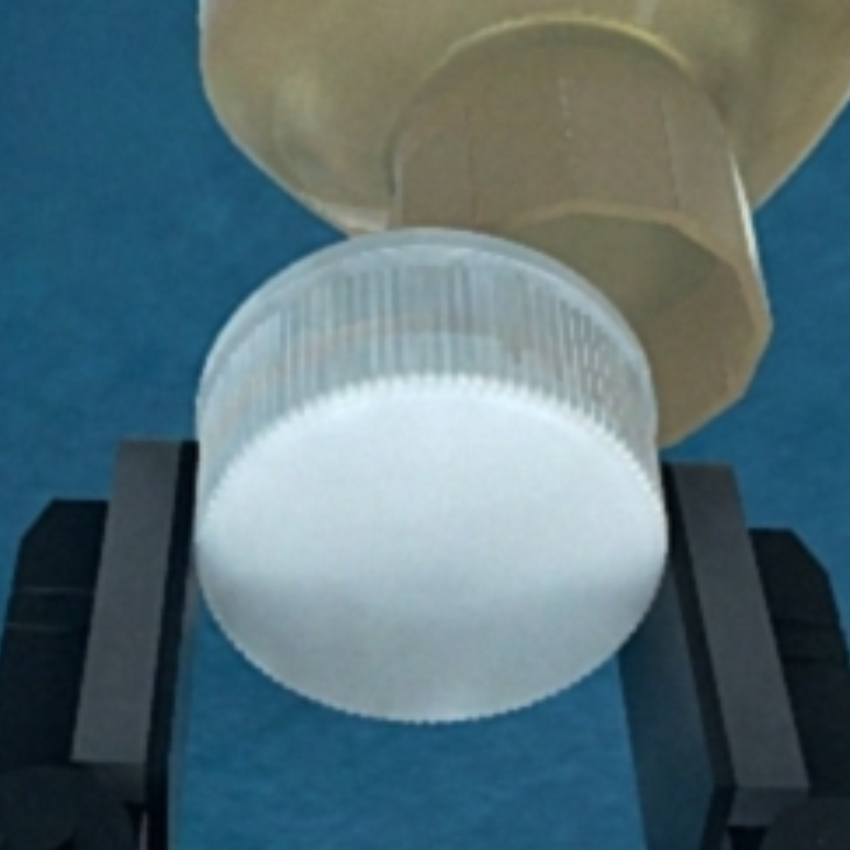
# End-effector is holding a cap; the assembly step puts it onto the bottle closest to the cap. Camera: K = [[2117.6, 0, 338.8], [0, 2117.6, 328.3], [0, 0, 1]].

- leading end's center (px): (424, 415)
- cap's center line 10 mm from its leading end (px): (427, 494)
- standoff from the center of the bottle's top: 6.3 mm
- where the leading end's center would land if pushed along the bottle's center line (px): (422, 361)
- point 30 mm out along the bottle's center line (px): (611, 627)
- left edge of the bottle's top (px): (390, 355)
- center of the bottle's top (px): (579, 341)
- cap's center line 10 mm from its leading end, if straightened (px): (427, 507)
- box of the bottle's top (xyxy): [390, 200, 770, 466]
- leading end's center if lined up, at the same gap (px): (585, 396)

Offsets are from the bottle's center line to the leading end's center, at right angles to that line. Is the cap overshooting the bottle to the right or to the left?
left

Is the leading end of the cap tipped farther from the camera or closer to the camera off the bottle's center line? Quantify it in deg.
9° farther

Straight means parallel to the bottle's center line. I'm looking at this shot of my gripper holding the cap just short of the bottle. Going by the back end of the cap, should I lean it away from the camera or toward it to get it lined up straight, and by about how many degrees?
Away from the camera, 9°
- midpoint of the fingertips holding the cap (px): (418, 577)

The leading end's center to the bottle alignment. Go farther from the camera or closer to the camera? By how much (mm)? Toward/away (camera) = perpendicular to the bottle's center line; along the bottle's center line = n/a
1.0 mm closer
